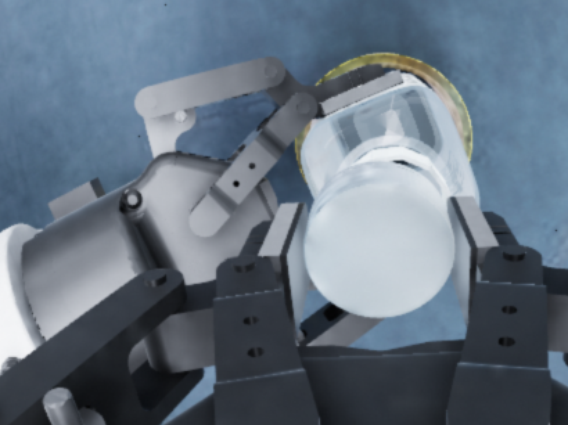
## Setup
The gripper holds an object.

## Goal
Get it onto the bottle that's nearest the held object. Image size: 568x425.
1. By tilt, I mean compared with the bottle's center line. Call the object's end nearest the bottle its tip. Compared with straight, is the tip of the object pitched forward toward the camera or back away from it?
The tip is pitched forward toward the camera.
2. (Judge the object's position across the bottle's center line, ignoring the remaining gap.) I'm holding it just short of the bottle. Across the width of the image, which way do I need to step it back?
To the right.
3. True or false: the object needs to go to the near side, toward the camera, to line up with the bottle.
True
